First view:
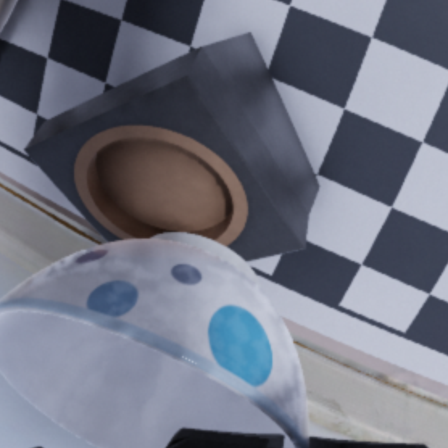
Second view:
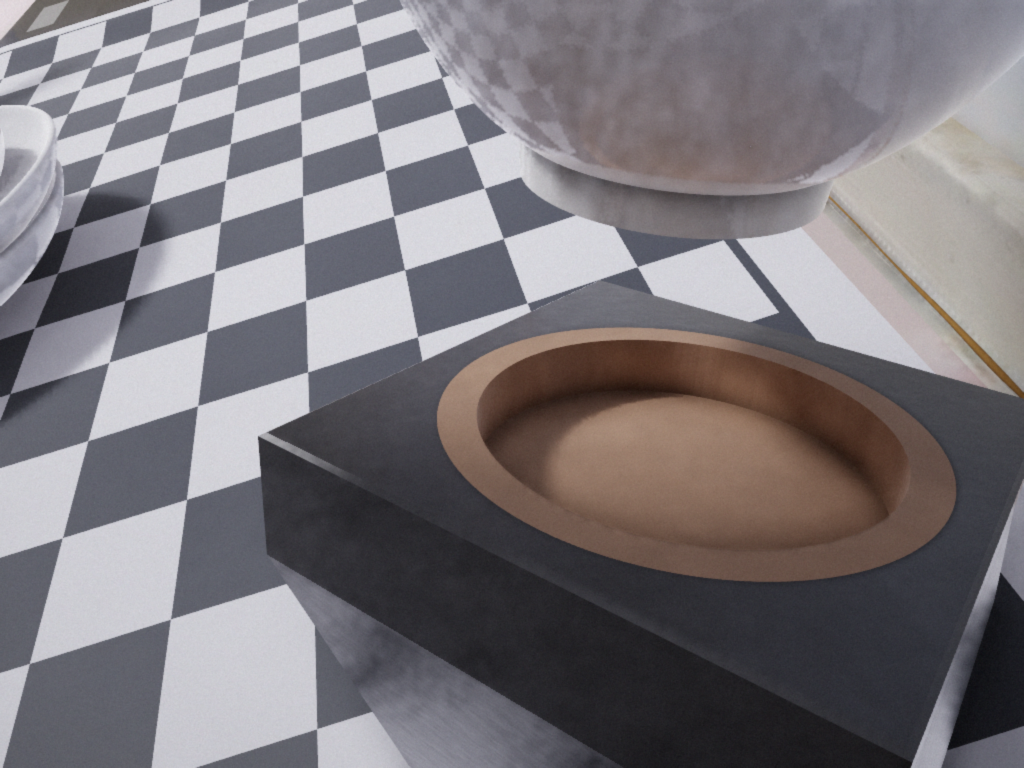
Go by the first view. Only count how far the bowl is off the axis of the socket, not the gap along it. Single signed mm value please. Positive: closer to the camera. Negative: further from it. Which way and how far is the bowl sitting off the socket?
-1

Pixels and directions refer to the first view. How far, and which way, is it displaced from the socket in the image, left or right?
27 mm right

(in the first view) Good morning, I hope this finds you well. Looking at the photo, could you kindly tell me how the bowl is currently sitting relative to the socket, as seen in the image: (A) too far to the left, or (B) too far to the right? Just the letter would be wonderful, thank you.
B

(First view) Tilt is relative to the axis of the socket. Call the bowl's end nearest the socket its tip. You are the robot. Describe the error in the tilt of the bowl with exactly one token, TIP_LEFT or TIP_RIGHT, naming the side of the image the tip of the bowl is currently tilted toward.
TIP_RIGHT
